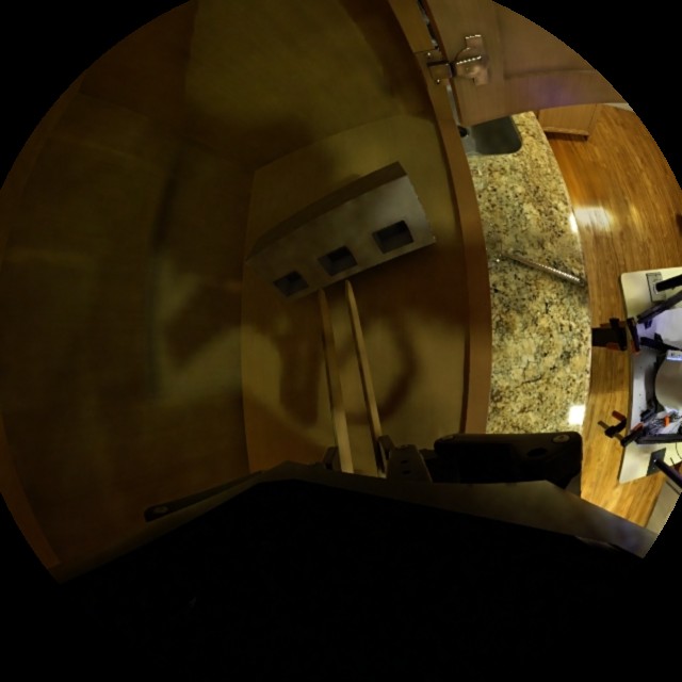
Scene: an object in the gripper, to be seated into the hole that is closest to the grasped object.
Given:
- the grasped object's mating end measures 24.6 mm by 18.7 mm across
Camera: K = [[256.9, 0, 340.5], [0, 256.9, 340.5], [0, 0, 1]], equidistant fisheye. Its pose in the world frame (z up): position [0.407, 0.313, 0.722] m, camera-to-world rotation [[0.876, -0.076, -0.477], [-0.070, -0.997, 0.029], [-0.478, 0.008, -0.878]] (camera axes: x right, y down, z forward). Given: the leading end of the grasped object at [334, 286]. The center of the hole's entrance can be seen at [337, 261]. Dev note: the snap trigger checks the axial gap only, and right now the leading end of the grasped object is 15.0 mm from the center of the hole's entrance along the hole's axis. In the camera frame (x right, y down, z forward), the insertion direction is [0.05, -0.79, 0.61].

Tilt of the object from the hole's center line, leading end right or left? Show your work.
Leading end at [334, 286]
50 mm back along its center line: [344, 344]
If it were straight, that would be at [329, 337]
The difference has a component of 15.6 px right
At about 1.53 px/mm, that's 15.6 / 1.53 = 10.2 mm
Its tail end leans asin(10.2 / 50) = 12° that way, so its leading end points left
So: Left
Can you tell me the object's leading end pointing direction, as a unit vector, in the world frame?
[-0.27, 0.90, -0.34]
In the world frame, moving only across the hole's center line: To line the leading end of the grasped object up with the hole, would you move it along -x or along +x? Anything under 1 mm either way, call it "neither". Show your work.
Move right ≈ 0.3 mm, along [0.84, -0.16, -0.51]
Move to the far side ≈ -13.1 mm, along [-0.51, -0.57, -0.65]
x: 0.3 × 0.84 + -13.1 × -0.51 = 6.9 mm
So: +x
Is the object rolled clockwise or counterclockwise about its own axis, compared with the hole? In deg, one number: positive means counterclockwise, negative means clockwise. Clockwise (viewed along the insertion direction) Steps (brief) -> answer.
Across its leading end, its midline runs from [320, 291] to [349, 281]
Matched to the hole, that would run from [321, 293] to [348, 279]
So it's rolled about 9° clockwise
So: -9
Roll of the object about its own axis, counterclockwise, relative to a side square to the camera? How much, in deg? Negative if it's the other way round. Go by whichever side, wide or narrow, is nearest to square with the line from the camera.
16
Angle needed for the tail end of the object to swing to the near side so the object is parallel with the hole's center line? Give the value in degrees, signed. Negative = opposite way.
9
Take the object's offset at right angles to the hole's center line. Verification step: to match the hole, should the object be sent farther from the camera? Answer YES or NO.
NO
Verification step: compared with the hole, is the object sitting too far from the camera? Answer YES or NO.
YES
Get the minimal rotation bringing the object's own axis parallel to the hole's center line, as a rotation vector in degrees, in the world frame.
[-14, -5, -3]
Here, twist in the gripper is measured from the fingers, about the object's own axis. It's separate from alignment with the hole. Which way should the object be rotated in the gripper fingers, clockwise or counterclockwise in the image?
Clockwise
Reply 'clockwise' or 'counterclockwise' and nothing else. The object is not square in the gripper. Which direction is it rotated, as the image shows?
counterclockwise
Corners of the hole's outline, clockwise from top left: [316, 259], [345, 244], [358, 264], [330, 276]
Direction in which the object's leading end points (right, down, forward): [-0.14, -0.88, 0.45]
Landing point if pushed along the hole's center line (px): [335, 274]
